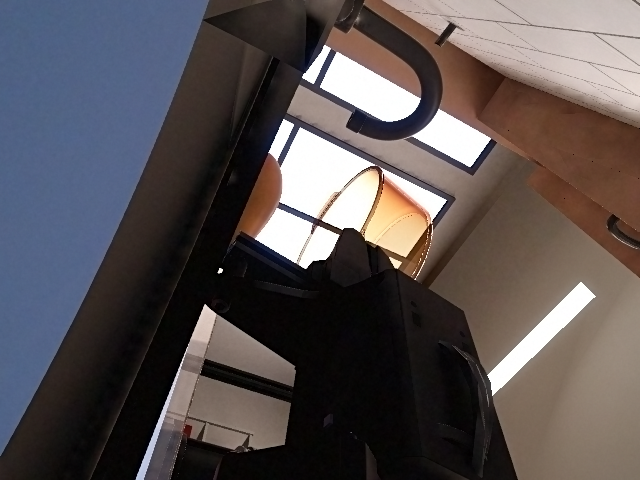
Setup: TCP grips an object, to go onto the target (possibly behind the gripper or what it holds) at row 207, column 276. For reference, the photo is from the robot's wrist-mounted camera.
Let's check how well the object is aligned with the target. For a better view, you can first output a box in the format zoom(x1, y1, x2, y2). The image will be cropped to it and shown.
zoom(220, 120, 440, 340)
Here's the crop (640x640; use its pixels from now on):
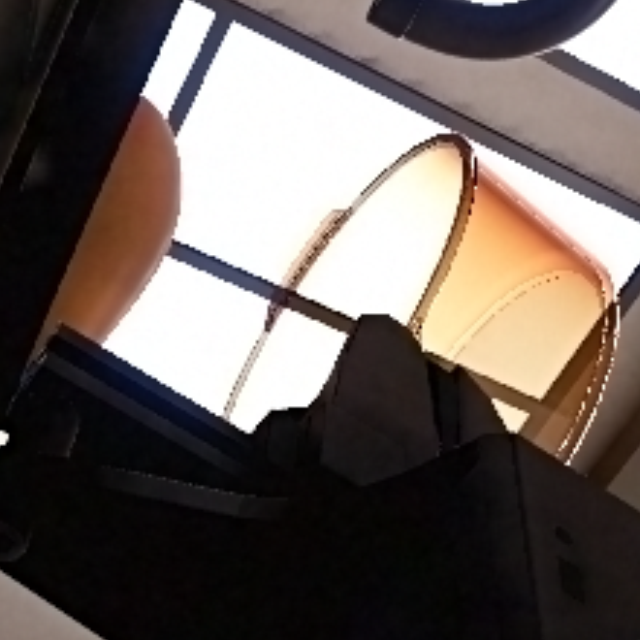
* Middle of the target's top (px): [163, 253]

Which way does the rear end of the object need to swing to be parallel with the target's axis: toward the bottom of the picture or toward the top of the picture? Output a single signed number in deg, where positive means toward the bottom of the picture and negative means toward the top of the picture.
-9

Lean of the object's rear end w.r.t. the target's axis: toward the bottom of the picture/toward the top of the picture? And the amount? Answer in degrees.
9° down
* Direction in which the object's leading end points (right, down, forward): [-0.82, -0.51, -0.25]

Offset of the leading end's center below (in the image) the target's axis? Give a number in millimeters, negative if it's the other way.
-0.1

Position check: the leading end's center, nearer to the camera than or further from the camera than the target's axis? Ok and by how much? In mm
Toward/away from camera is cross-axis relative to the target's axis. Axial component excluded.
Hard to tell from this view: somewhere between 2.0 mm further and 18.0 mm further. I'd look again from closer, or from another side.
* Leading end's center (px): [325, 323]
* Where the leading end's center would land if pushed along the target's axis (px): [156, 250]
